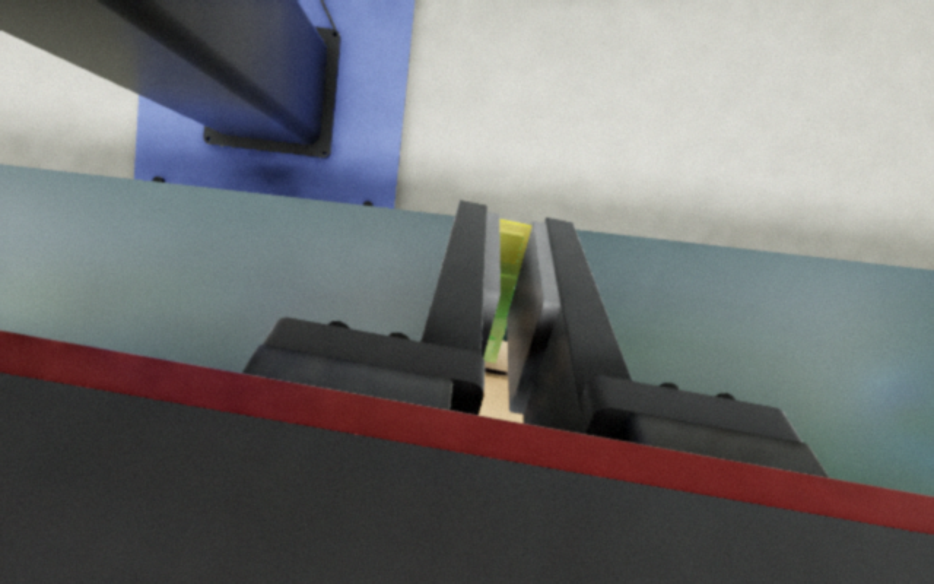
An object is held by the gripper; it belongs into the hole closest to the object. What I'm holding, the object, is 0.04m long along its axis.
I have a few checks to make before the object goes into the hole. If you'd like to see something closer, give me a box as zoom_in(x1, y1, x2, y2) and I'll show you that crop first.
zoom_in(410, 230, 560, 380)
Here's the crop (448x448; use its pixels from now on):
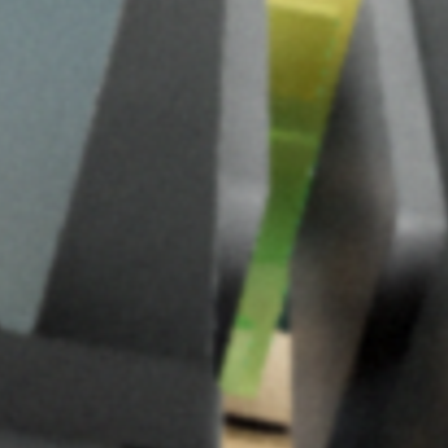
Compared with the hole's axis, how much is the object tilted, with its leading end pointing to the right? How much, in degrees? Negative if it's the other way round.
-3
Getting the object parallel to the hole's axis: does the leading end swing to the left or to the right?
right
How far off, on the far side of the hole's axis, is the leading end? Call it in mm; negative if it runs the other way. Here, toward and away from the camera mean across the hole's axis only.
2.4
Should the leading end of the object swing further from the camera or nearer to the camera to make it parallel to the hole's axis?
nearer
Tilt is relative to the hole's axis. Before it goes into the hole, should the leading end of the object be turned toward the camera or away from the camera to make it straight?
toward
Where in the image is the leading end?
[207, 392]
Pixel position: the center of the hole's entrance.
[234, 421]
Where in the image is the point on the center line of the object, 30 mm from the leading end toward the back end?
[284, 95]
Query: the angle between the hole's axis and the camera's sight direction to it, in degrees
77 degrees
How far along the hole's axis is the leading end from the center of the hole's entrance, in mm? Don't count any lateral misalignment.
1.5 mm
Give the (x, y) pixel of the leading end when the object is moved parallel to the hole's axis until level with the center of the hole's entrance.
[204, 408]
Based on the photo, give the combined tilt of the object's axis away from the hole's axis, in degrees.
25 degrees
